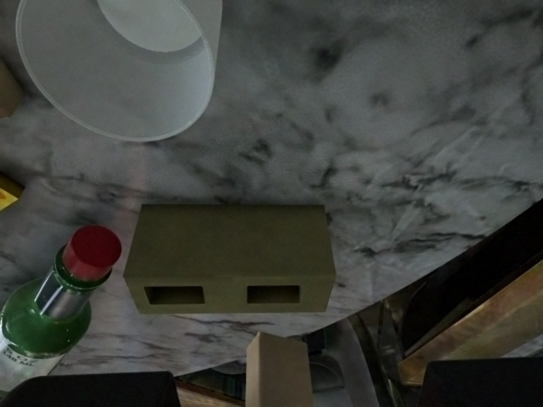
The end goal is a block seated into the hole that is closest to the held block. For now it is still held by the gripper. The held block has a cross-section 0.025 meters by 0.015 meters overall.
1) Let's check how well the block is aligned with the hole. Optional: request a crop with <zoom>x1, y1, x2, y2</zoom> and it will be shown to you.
<zoom>180, 217, 370, 407</zoom>
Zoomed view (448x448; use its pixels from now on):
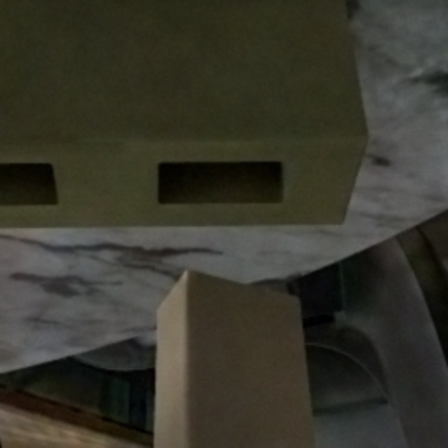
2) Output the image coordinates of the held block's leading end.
[228, 301]
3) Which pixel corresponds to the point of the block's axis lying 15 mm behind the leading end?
[231, 373]
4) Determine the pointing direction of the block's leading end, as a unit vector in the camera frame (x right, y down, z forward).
[-0.02, -0.61, 0.80]
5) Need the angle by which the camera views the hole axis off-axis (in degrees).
60.3
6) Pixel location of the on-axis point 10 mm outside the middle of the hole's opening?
[225, 228]
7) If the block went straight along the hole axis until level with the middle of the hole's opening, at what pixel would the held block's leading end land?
[224, 218]
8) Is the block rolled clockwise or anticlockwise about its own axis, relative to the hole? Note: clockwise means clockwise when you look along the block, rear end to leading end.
clockwise
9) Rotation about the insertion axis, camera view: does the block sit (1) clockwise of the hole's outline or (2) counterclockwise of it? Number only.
1
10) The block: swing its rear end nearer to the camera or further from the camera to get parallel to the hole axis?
further
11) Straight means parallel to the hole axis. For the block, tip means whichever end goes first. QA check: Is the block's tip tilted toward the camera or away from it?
The tip is tilted 9.7° away from the camera.
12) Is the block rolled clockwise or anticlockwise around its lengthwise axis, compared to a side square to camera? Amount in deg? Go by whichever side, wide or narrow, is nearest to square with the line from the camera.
26.5° clockwise
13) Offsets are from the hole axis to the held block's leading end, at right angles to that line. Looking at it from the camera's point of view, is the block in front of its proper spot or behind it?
behind
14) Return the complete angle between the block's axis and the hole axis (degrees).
9.7
